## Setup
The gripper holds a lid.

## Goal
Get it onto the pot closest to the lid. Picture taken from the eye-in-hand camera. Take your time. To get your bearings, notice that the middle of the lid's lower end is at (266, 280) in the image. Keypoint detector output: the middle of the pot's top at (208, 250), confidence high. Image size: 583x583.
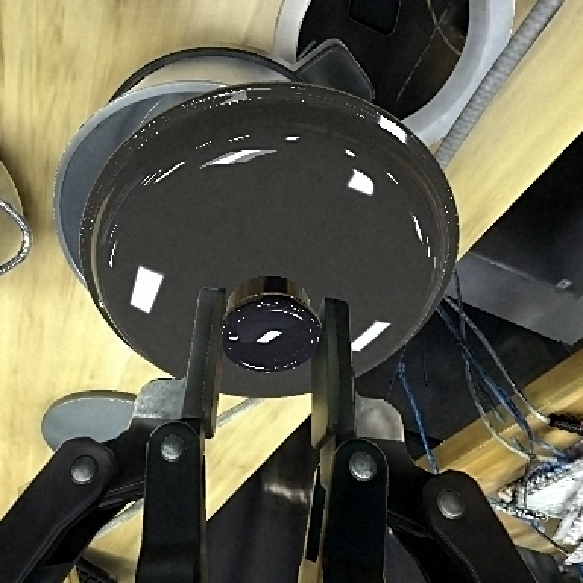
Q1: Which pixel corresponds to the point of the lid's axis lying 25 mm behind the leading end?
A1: (269, 332)
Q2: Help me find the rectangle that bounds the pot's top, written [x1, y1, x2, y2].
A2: [53, 81, 366, 354]
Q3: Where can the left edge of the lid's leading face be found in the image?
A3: (82, 259)
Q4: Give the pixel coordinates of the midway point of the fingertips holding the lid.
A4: (271, 307)
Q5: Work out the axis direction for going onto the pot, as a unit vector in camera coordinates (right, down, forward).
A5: [0.07, -0.66, 0.75]
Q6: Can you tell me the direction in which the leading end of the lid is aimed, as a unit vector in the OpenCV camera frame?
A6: [0.01, -0.66, 0.75]
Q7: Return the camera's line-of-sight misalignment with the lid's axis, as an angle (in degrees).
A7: 38 deg
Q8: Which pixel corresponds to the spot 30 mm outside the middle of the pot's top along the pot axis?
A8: (197, 298)
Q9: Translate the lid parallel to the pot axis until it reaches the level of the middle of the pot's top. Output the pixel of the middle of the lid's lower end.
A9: (269, 236)
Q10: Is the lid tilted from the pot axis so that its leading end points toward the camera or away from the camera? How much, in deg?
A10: 0 deg
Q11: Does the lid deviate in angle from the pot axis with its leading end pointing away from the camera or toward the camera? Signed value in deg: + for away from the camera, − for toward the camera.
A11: 0
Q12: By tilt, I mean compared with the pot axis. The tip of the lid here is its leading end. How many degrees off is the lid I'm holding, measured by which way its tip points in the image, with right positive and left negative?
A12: -4°
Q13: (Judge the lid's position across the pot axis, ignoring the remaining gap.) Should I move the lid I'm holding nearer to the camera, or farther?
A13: I should move it farther.
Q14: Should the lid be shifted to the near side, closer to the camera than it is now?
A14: No
